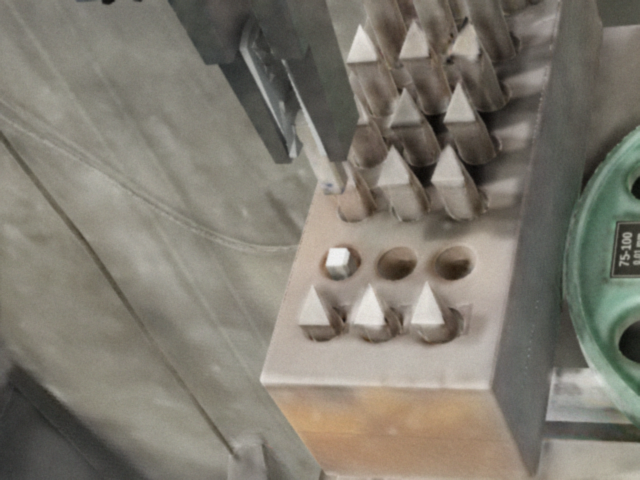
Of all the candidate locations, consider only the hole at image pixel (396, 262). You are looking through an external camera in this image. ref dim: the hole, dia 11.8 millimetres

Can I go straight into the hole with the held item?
No. Move the held item 5.5 mm right and 8.8 mm towards the camera. Then slide it straight in.
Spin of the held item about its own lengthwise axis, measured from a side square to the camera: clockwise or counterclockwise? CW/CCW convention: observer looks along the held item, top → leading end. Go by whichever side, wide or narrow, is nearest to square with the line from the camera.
clockwise
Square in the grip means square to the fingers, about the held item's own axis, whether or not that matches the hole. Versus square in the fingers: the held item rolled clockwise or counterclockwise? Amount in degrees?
1 deg counterclockwise
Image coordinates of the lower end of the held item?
[337, 186]
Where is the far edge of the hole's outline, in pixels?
[389, 247]
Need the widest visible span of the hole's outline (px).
43
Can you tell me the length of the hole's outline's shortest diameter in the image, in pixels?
32
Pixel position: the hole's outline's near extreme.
[404, 277]
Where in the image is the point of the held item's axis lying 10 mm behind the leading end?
[326, 161]
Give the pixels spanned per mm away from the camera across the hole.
2.7
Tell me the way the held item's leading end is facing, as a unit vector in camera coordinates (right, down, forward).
[0.30, 0.63, 0.72]
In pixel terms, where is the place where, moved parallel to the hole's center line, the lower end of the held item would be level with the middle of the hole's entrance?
[368, 249]
